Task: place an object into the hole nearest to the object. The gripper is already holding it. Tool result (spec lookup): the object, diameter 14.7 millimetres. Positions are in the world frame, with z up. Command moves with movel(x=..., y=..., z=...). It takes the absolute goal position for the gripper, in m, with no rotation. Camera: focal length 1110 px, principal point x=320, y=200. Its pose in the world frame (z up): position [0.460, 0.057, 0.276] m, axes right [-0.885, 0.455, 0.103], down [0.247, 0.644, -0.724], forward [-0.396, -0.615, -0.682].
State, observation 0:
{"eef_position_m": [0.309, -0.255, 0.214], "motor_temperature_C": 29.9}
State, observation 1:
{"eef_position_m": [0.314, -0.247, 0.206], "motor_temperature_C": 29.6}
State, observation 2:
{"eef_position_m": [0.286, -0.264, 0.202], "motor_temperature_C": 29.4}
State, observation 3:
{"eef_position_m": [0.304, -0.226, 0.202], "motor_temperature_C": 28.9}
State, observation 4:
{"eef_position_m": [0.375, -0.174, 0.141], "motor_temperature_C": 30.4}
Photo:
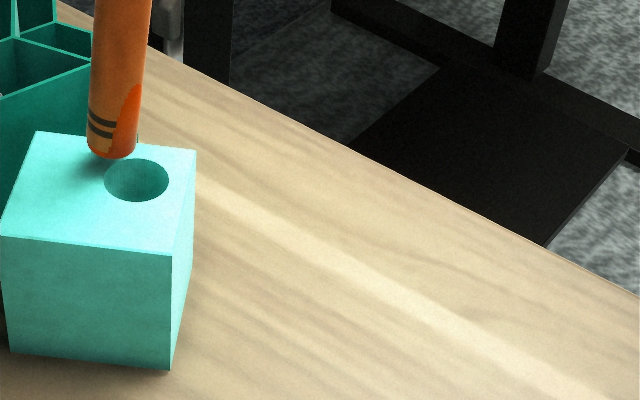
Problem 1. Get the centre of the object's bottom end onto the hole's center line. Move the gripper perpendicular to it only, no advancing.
movel(x=0.371, y=-0.164, z=0.141)
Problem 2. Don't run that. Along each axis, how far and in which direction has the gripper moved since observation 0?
[0.066, 0.081, -0.073]
